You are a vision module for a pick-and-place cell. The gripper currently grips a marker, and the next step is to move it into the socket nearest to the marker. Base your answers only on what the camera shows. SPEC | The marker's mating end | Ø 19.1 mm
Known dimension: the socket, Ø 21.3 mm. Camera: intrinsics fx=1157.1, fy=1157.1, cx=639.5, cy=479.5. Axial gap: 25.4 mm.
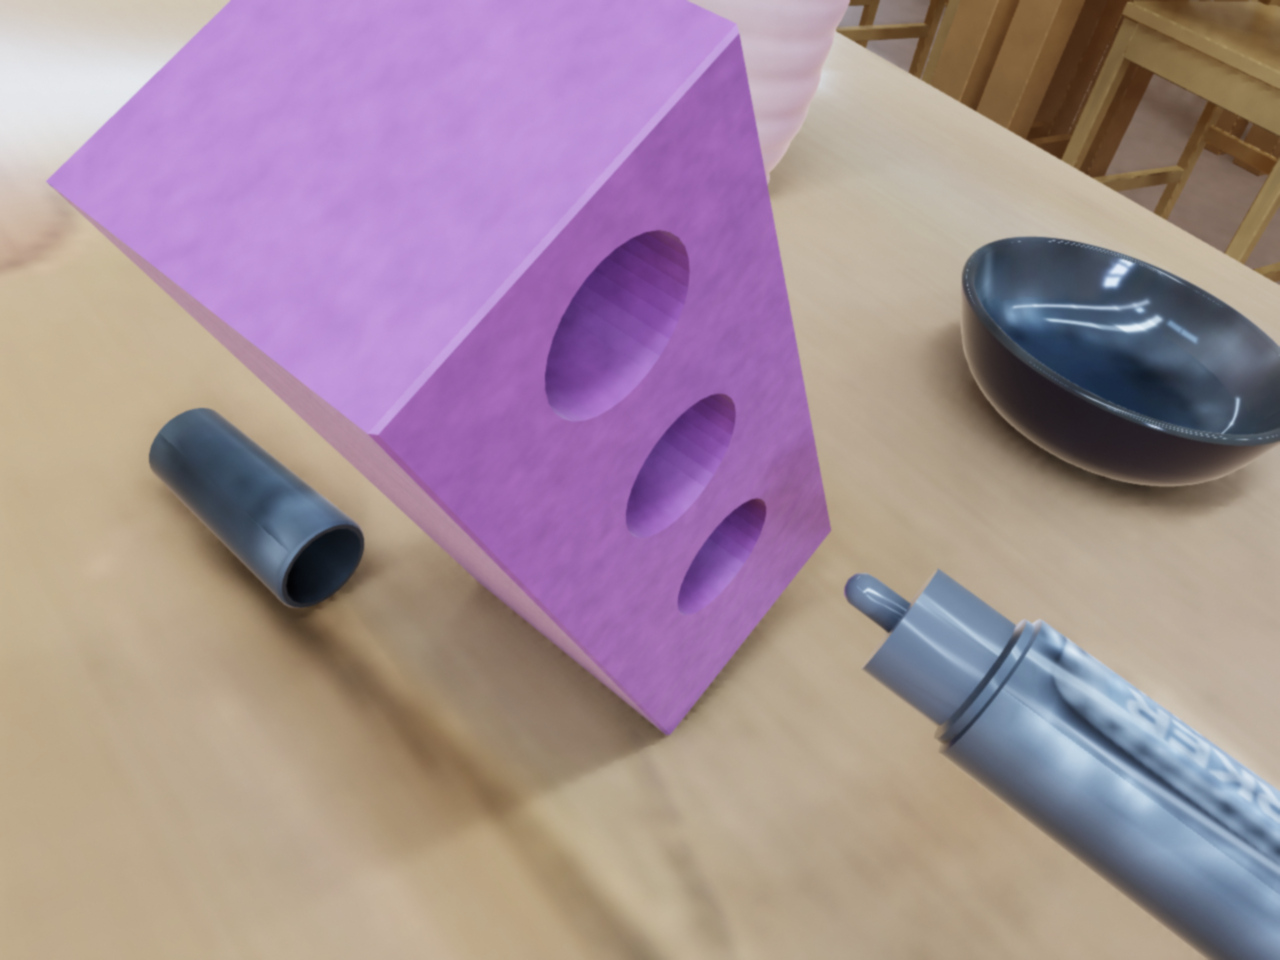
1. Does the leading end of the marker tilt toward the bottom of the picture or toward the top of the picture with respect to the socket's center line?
Up
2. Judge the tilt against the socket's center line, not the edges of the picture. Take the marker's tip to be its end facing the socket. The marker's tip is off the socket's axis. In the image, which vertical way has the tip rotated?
Up
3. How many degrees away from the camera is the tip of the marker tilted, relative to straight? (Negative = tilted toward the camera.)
-12°
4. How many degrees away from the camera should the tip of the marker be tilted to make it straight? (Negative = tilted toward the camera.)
12°
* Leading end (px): (847, 580)
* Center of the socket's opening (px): (682, 467)
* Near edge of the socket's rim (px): (653, 447)
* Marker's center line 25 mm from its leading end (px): (1029, 715)
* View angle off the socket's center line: 67°
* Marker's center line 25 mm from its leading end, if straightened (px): (1037, 710)
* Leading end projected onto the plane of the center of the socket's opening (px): (682, 466)
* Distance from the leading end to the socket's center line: 0.2 mm
